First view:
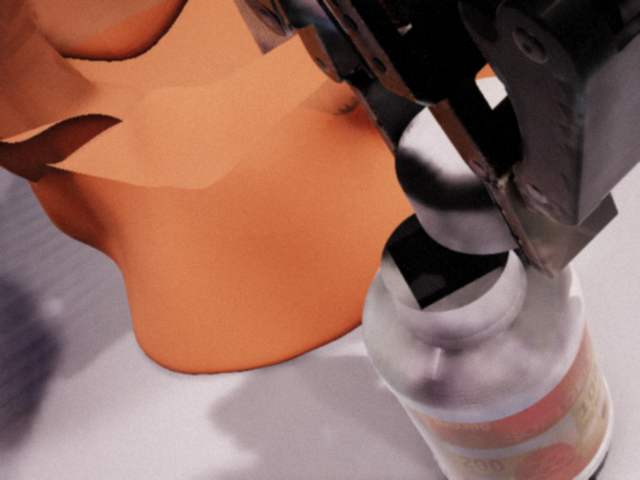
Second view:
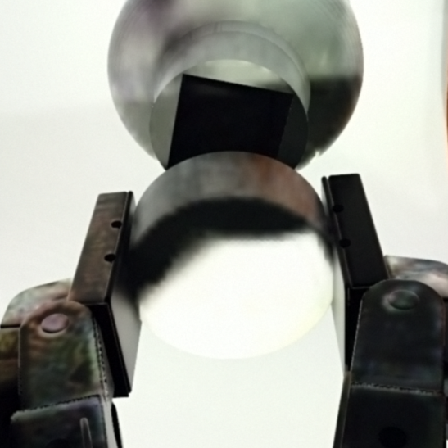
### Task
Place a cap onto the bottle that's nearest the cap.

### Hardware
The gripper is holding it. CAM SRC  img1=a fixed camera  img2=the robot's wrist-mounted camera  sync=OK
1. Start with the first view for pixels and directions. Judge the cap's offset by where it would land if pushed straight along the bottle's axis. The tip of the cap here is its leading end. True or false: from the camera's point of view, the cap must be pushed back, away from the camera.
False

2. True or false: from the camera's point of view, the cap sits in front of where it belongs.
False

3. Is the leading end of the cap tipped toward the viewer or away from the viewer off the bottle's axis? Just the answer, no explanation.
toward
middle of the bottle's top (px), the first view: [443, 254]
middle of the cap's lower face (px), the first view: [497, 184]
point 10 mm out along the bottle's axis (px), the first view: [432, 230]
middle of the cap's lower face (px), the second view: [228, 236]
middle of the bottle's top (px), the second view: [227, 133]
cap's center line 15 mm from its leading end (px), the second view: [230, 284]
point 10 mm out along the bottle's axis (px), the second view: [225, 161]
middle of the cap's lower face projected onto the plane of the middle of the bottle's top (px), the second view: [230, 212]
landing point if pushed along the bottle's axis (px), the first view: [504, 205]
